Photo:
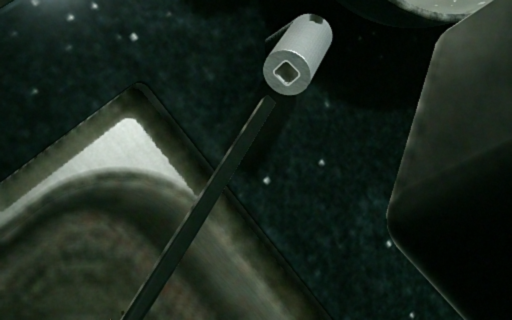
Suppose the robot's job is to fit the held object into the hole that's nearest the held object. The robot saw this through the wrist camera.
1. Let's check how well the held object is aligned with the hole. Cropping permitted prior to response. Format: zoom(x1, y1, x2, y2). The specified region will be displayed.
zoom(220, 20, 340, 140)
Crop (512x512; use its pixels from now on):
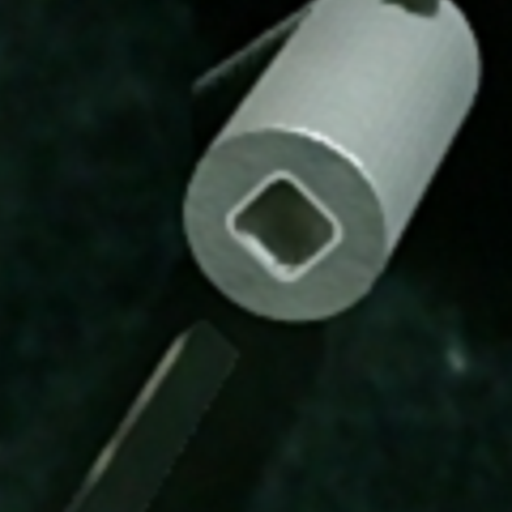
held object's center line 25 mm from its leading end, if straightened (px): [133, 464]

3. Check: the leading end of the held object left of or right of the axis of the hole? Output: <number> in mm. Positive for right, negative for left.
+1.7

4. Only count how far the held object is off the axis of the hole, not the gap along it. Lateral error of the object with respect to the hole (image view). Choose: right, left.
Right

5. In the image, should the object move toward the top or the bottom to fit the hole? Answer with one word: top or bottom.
bottom

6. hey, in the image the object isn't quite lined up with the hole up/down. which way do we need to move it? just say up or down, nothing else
down
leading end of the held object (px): [207, 346]
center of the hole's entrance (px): [283, 227]
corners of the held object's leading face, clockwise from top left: [171, 343], [206, 312], [244, 350], [209, 380]

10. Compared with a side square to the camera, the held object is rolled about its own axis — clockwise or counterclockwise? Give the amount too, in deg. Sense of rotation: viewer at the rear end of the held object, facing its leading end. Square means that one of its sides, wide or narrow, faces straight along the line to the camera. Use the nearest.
clockwise, 15°
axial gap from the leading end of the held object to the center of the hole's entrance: 36.3 mm
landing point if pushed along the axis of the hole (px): [298, 203]

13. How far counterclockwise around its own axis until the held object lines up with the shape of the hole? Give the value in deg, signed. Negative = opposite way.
+1
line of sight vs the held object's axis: 32°
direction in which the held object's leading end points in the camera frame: [0.30, -0.54, 0.79]
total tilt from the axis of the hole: 1°
